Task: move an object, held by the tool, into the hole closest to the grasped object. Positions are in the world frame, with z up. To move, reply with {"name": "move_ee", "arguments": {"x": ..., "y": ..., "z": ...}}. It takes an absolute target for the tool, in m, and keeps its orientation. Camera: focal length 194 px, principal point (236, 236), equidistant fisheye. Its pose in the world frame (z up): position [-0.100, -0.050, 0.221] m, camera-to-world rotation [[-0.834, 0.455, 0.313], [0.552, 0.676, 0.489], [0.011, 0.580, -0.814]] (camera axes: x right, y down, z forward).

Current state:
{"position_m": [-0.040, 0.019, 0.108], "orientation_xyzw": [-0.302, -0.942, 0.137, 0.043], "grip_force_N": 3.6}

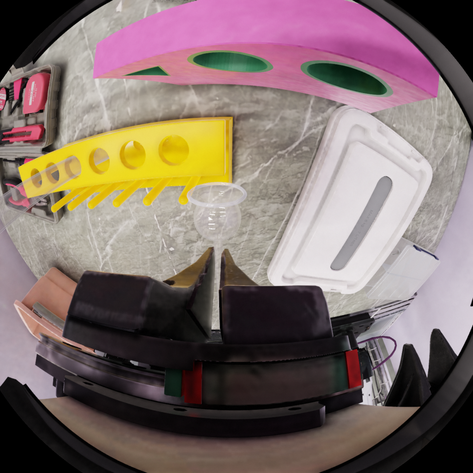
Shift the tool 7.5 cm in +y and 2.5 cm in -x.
{"name": "move_ee", "arguments": {"x": -0.065, "y": 0.094, "z": 0.108}}

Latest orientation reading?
[-0.302, -0.942, 0.137, 0.043]
